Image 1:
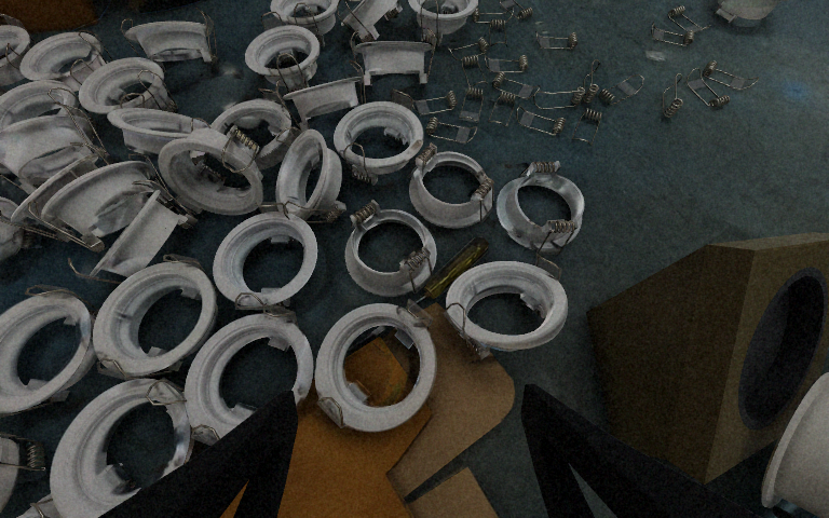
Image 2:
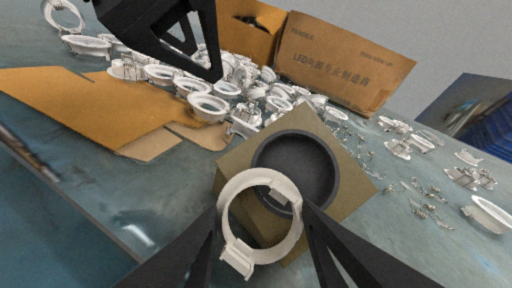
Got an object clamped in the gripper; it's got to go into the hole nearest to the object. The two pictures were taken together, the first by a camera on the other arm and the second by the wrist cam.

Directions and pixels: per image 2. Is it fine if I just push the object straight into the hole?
Not yet. Swing the object's back end 4° up in the image, pivoting on its leading end. Move the object 27 mm right and 28 mm up in the image. Then push it straight in.
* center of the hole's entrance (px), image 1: (786, 351)
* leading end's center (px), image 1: (794, 438)
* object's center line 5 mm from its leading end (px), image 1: (812, 447)
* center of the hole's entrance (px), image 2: (294, 172)
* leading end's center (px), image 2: (260, 212)
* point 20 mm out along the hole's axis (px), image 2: (302, 171)
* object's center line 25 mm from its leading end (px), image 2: (261, 226)
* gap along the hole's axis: 7 mm
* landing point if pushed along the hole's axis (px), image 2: (259, 210)
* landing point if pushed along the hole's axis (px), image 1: (773, 428)
